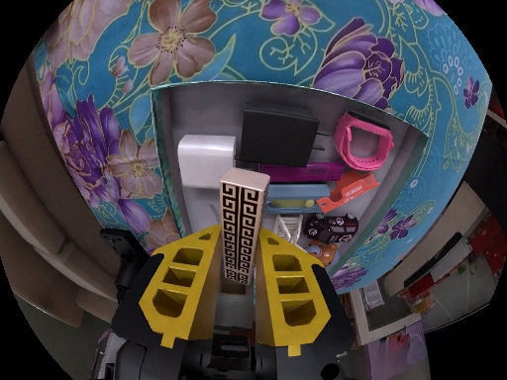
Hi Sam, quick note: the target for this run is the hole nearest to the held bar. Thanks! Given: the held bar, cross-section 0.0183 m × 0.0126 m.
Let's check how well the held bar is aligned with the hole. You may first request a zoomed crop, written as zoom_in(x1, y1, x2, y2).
zoom_in(180, 200, 290, 310)
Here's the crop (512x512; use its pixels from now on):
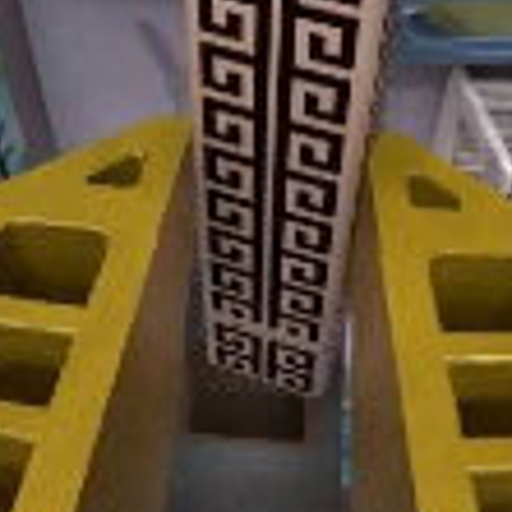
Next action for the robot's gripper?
Swing the held bar's back end 5 degrees toward the camera, pivoting on its leading end. Roll it 15 degrees counterclockwise, as seen from its back end. Shift the held bar 4.7 mm left and 3.3 mm toward the camera. Then push it straight in.
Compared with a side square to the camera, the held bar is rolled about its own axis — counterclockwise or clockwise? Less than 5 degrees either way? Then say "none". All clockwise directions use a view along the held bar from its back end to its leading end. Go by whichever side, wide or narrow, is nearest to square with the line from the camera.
Clockwise
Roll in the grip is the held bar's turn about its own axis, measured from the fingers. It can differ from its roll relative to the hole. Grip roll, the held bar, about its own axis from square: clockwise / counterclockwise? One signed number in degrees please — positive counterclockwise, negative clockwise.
-16
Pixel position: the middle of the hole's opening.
(244, 394)
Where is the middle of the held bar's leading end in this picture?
(275, 351)
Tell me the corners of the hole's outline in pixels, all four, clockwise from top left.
(185, 346), (312, 357), (308, 443), (174, 430)
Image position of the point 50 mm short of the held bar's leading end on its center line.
(287, 134)
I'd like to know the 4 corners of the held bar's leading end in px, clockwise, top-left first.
(235, 301), (343, 334), (319, 402), (206, 365)
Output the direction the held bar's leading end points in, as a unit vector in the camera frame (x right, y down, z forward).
[-0.08, 0.82, 0.57]
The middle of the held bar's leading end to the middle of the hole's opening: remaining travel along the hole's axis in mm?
11.4 mm
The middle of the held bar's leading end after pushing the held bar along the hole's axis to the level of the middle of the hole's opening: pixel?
(274, 376)
